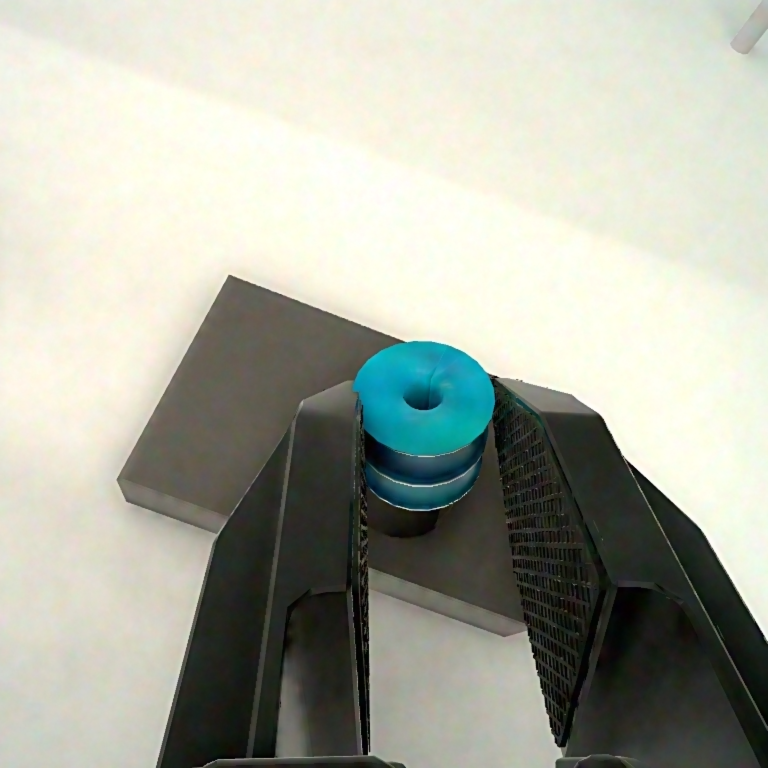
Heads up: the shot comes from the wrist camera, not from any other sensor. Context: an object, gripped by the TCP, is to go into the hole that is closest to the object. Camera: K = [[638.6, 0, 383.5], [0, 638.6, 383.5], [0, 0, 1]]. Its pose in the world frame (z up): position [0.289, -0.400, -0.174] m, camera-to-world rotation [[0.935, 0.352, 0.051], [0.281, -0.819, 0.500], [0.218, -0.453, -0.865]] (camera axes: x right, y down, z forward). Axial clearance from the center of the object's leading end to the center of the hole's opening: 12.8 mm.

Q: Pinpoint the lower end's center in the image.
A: (418, 454)

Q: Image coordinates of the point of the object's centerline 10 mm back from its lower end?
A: (421, 418)

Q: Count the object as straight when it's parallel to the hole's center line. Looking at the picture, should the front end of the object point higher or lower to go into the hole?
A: higher

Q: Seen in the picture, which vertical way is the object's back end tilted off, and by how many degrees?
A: Up, 11°

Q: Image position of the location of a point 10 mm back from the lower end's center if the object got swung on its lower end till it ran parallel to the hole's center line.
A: (436, 430)

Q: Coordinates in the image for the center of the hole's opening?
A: (400, 479)

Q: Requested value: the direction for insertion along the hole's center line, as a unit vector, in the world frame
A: [0.00, 0.00, -1.00]

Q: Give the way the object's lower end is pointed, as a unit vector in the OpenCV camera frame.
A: [0.00, 0.62, 0.78]

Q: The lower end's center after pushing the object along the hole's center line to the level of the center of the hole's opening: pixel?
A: (400, 479)

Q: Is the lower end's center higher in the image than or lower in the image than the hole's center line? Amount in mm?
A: 0.0 mm

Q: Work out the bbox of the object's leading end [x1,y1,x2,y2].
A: [356, 404, 481, 510]

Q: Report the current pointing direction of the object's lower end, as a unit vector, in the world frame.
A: [0.26, -0.12, -0.96]
